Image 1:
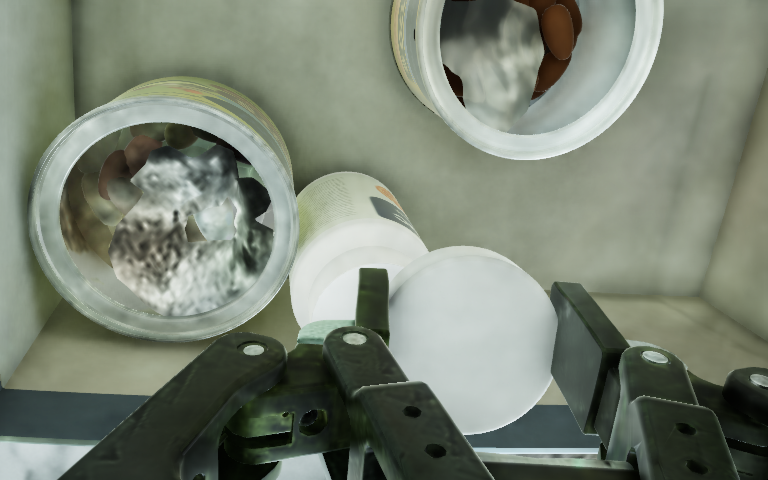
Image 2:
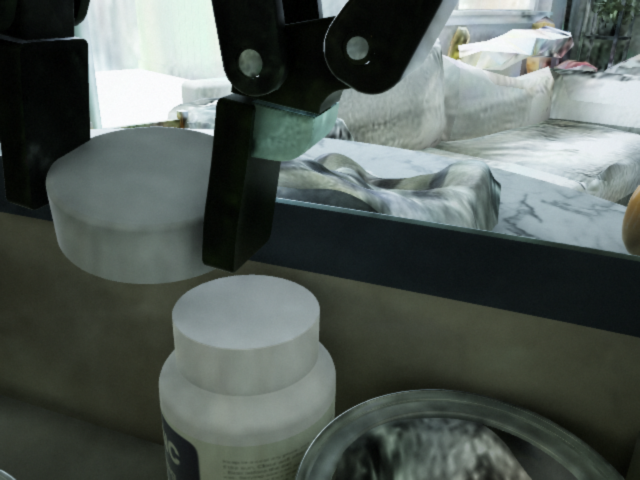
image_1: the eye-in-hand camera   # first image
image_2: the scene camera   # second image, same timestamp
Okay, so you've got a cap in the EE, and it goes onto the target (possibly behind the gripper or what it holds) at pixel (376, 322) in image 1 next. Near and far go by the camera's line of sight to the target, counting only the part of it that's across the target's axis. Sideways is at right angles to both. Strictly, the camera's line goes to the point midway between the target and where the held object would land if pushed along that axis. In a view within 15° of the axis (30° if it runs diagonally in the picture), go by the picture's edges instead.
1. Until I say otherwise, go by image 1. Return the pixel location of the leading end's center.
[459, 329]

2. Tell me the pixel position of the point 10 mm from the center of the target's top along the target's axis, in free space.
[381, 338]

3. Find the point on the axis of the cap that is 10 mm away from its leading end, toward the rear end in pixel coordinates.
[465, 341]

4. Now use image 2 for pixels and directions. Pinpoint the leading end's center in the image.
[158, 223]

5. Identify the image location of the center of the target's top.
[246, 307]

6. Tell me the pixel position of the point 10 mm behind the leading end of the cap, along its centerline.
[155, 189]

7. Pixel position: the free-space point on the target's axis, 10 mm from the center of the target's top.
[245, 275]

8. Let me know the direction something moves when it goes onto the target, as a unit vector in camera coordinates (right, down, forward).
[-0.02, 0.92, 0.40]

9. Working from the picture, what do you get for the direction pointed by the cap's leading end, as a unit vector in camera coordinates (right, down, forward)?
[-0.10, 0.80, 0.60]

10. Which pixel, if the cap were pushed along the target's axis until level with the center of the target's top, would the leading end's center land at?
[167, 317]

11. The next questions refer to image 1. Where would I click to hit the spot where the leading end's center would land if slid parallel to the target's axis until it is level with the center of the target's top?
[435, 288]

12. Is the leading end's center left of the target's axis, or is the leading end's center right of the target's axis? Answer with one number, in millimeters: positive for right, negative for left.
+21

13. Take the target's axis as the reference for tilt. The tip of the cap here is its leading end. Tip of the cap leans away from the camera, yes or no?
Yes

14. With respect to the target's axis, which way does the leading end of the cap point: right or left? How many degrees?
2° right

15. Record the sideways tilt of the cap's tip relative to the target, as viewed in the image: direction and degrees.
Right, 2°

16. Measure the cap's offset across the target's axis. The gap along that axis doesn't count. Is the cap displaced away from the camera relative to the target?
No

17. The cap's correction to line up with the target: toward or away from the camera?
Away
